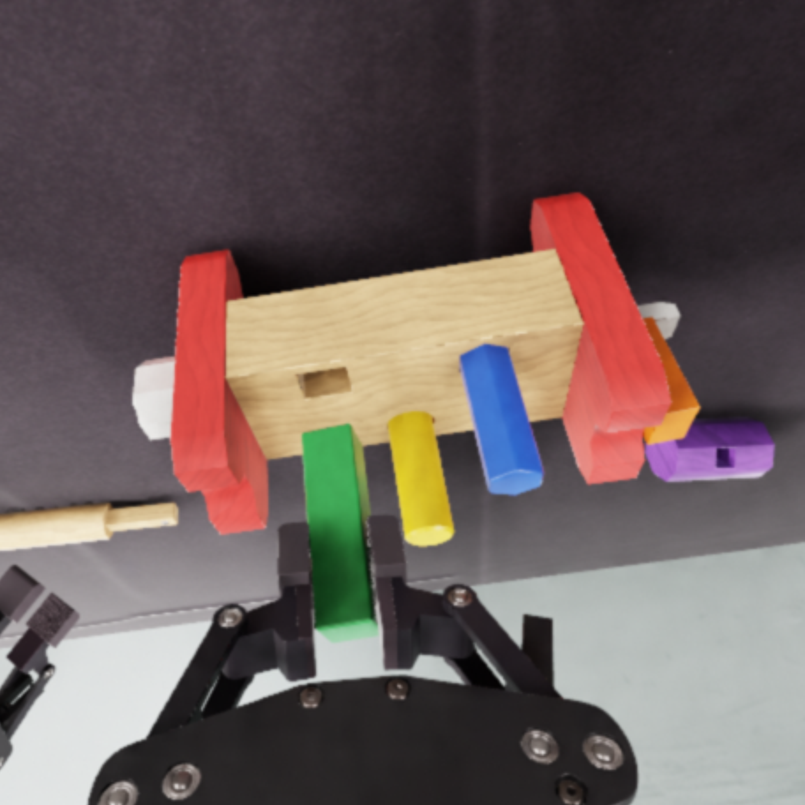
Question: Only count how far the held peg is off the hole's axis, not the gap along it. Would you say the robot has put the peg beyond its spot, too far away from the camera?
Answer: No
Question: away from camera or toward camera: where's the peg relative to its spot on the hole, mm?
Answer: toward camera, 2.4 mm
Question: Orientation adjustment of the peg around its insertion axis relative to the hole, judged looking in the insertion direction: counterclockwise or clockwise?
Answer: clockwise
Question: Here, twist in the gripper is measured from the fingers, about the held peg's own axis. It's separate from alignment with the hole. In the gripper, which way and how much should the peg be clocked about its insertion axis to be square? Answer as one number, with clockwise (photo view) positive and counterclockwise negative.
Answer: 14°
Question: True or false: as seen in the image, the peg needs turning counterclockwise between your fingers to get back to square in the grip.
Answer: False
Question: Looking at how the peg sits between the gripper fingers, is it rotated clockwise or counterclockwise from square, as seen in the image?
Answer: Counterclockwise
